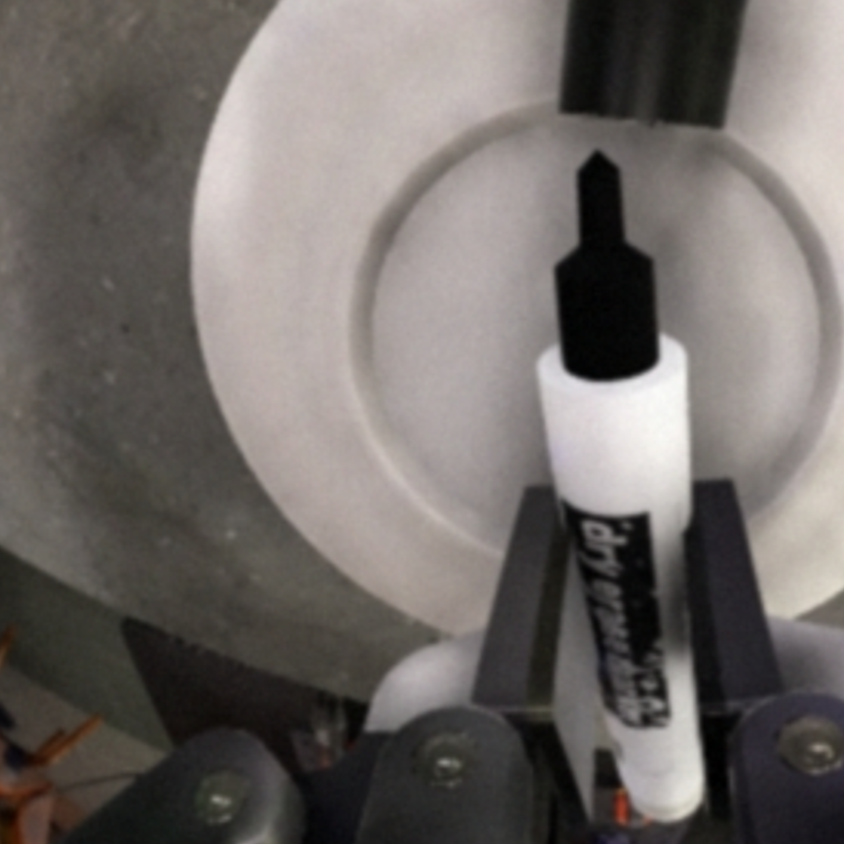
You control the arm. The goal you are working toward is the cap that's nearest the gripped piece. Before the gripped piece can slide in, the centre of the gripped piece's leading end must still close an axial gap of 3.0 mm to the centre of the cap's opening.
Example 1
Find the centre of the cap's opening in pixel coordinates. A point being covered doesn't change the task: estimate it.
(641, 120)

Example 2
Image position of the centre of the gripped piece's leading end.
(597, 148)

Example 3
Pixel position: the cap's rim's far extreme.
(639, 120)

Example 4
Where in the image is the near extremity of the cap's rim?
(643, 120)

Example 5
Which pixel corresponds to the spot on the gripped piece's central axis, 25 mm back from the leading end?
(614, 393)

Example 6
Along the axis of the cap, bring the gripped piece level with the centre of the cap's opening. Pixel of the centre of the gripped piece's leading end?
(601, 116)

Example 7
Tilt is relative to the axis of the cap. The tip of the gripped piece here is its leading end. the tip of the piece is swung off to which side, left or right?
left

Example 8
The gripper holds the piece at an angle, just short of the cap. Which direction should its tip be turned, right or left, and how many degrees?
Right, 8 degrees

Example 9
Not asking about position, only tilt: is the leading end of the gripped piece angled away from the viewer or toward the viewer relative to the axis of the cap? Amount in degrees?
Toward, 5 degrees
